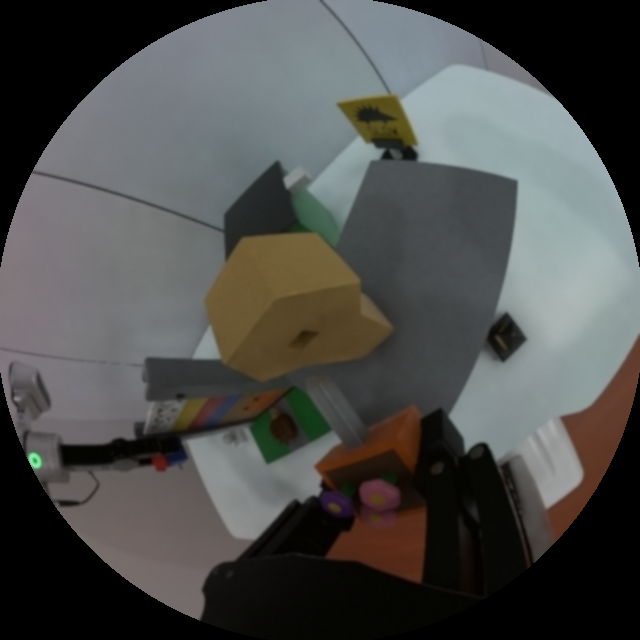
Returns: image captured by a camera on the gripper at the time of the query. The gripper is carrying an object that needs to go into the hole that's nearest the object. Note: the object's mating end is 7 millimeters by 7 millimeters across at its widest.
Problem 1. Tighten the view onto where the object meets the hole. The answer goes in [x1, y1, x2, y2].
[240, 310, 410, 480]
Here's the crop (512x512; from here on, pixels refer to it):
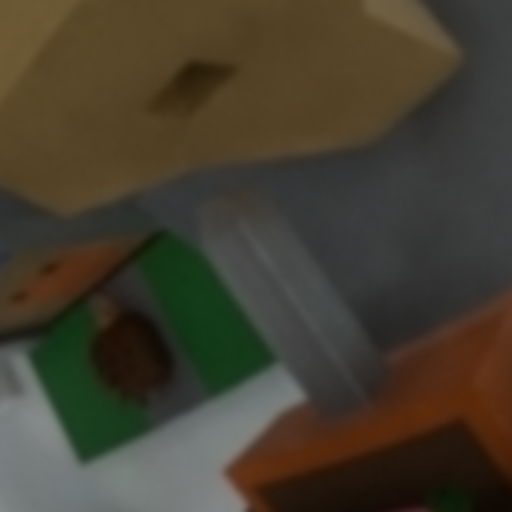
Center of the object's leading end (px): (217, 196)
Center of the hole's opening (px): (190, 90)
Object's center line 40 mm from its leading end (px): (416, 473)
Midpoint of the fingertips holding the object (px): (466, 432)
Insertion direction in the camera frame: [-0.50, -0.74, 0.46]
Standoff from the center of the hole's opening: 7.7 mm
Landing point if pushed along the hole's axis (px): (185, 141)
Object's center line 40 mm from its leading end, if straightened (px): (410, 503)

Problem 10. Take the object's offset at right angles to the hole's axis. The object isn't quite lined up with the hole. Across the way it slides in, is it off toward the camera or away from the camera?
away

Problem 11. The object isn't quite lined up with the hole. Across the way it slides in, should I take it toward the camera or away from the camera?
toward

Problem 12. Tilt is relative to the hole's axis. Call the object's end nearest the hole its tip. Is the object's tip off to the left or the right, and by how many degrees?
The left, 3°

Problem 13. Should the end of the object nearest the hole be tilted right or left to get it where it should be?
right

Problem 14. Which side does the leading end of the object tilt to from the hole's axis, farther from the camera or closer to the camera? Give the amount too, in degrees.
Closer, 11°

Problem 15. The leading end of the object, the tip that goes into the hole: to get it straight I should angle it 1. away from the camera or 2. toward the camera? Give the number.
1

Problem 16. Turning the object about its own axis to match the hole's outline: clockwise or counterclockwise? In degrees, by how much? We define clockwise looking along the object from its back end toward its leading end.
Clockwise, 6°
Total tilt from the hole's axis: 12°
